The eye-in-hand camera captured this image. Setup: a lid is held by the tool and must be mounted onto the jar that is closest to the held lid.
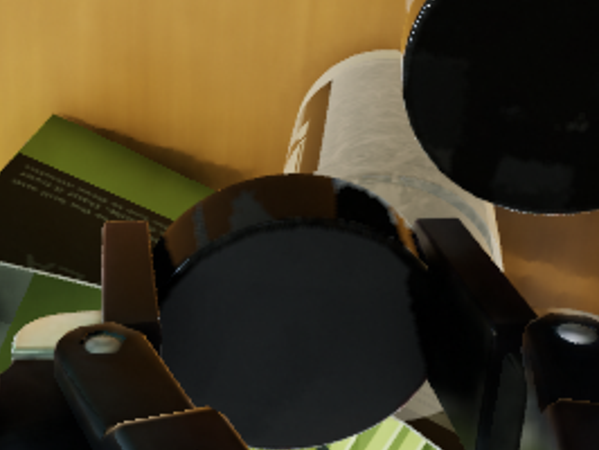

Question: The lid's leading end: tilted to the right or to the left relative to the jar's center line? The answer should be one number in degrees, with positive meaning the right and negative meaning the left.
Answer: -13.4
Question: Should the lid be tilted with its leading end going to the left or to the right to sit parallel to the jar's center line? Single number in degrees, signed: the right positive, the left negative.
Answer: +13.4
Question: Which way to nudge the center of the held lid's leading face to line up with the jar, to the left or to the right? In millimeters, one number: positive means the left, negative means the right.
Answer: -15.9
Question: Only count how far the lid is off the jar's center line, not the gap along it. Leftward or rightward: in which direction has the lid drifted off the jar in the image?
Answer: Leftward
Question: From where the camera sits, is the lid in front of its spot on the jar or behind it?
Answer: in front
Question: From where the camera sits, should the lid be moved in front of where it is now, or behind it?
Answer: behind
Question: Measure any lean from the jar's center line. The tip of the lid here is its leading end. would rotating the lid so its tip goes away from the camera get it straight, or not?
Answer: yes
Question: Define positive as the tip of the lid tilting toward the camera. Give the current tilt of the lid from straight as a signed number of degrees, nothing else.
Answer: 7.2
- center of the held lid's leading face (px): [282, 293]
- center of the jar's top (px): [380, 282]
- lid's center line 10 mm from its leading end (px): [291, 334]
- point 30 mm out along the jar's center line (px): [378, 378]
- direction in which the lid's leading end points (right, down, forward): [-0.02, -0.54, 0.84]
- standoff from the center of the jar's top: 24.0 mm
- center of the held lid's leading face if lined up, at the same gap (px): [378, 357]
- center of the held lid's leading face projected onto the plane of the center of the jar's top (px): [295, 225]
